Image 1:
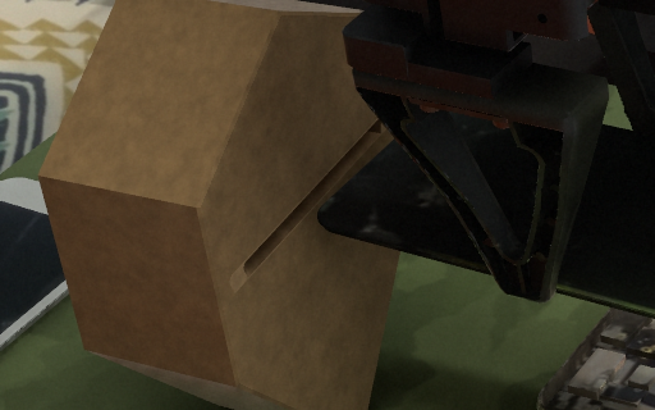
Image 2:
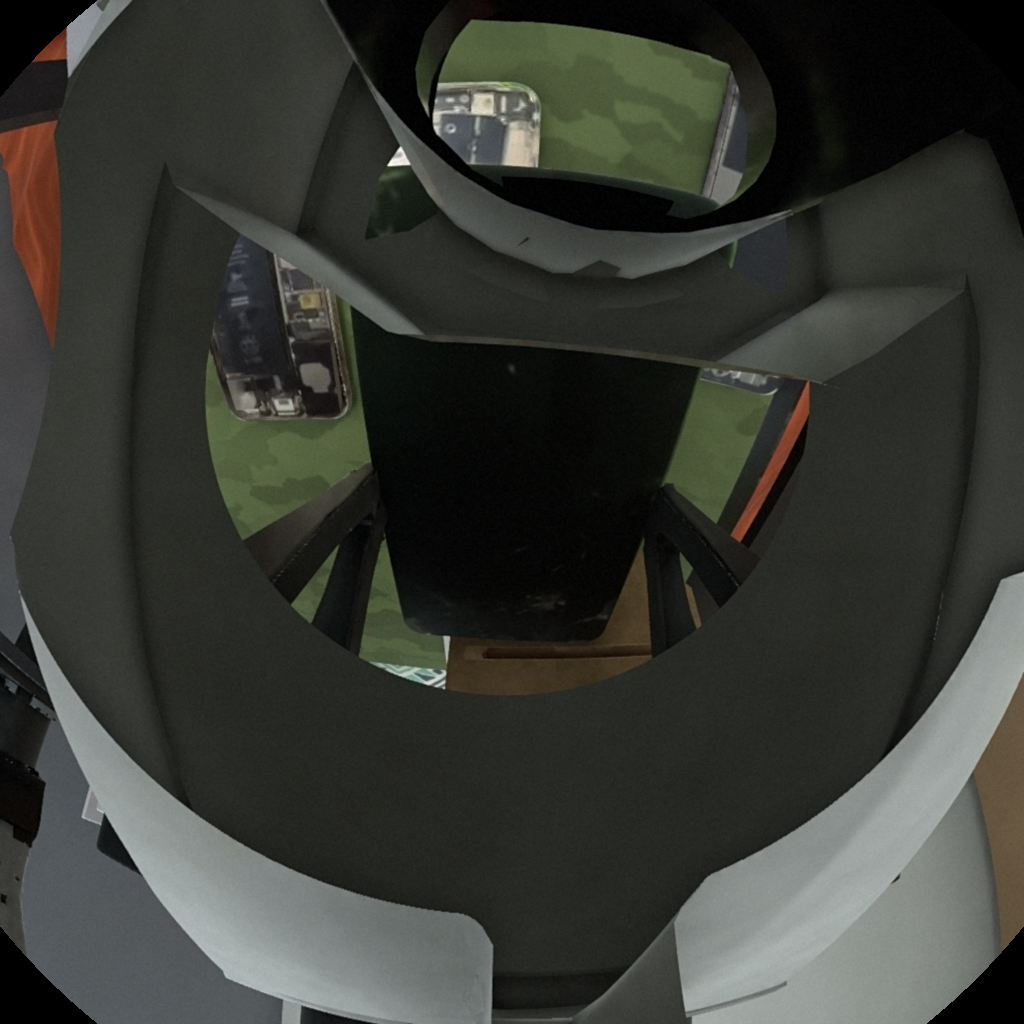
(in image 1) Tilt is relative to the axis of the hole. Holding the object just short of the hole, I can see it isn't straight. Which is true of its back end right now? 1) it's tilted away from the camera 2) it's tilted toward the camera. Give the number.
2
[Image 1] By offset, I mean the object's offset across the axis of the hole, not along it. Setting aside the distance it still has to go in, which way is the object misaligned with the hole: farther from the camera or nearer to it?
Farther
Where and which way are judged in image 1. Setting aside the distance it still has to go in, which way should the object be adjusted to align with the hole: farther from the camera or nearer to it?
Nearer
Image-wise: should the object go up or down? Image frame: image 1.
Down
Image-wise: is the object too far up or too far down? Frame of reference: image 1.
Too far up
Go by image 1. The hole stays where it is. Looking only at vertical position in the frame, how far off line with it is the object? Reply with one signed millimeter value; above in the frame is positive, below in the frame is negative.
+14.2 mm
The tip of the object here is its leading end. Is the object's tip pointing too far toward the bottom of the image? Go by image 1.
No
